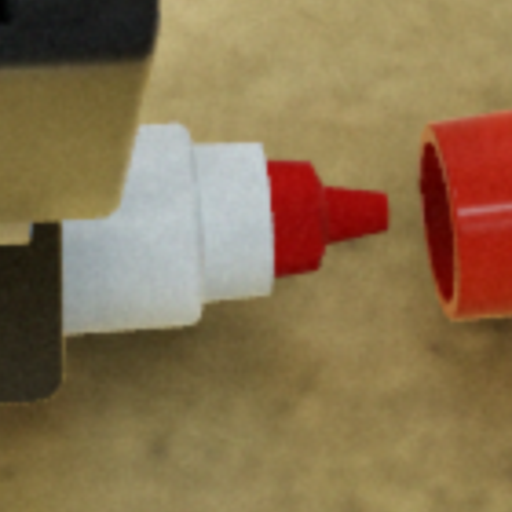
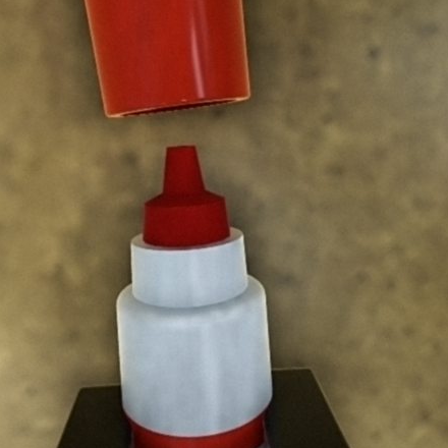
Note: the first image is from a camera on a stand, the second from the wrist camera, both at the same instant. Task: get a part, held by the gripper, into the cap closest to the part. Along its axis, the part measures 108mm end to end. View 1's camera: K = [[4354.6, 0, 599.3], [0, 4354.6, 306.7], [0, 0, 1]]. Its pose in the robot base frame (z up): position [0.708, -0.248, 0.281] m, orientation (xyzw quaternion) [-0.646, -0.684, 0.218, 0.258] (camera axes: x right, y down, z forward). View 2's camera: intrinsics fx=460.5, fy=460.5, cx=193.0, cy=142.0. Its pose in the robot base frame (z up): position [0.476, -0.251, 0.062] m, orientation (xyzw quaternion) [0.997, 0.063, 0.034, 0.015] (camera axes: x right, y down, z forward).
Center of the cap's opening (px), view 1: [438, 222]
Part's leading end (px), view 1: [386, 211]
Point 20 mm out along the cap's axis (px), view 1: [196, 253]
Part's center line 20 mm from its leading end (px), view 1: [140, 227]
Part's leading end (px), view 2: [180, 146]
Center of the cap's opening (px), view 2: [178, 107]
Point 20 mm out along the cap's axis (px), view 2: [201, 279]
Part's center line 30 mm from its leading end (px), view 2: [199, 414]
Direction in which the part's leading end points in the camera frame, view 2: [-0.07, -1.00, -0.02]
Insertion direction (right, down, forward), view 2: [-0.13, -0.99, -0.04]
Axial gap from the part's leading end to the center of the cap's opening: 4.3 mm
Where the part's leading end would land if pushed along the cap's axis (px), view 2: [175, 107]
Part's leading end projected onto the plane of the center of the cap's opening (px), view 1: [438, 205]
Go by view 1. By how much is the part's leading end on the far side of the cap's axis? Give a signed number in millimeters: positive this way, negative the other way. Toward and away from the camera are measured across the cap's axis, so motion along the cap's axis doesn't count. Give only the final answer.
-1.1
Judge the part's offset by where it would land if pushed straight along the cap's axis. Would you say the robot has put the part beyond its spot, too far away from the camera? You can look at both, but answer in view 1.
No
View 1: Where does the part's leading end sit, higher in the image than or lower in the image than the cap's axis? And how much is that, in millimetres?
Higher, 1.4 mm
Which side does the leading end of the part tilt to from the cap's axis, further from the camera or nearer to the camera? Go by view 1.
Nearer
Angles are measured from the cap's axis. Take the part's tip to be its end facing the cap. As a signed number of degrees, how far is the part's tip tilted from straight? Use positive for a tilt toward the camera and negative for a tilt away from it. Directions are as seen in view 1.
+2°
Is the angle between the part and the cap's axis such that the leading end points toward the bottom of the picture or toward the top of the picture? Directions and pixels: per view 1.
Down
